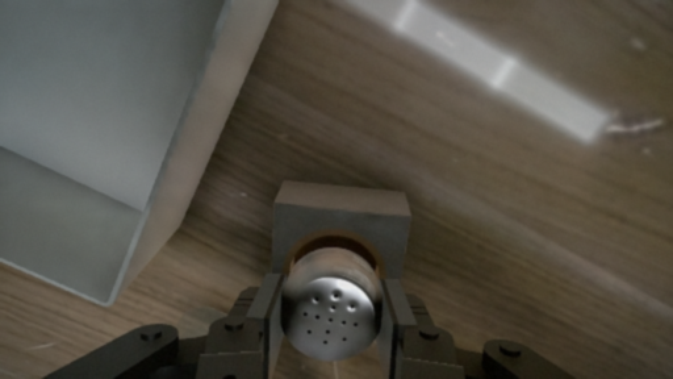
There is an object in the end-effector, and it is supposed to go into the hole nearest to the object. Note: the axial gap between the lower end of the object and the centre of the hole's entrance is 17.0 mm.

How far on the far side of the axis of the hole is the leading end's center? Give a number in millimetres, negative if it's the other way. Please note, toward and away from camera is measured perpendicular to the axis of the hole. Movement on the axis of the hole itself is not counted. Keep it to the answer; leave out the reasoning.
-4
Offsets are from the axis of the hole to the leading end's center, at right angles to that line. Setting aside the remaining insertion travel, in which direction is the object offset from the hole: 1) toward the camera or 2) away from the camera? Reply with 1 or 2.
1
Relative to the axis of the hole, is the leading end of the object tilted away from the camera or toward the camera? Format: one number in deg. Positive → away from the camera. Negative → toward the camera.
10
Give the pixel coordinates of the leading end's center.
(332,291)
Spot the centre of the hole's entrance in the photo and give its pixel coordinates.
(334,275)
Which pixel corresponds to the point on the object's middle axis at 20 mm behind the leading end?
(330,319)
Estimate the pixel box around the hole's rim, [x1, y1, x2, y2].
[289, 235, 378, 312]
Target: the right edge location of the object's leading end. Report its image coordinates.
(378,295)
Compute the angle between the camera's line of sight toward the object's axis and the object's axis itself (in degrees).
24°
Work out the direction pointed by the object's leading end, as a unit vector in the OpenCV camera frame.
[0.02, -0.20, 0.98]
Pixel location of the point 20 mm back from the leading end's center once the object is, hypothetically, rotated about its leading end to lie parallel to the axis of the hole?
(329,328)
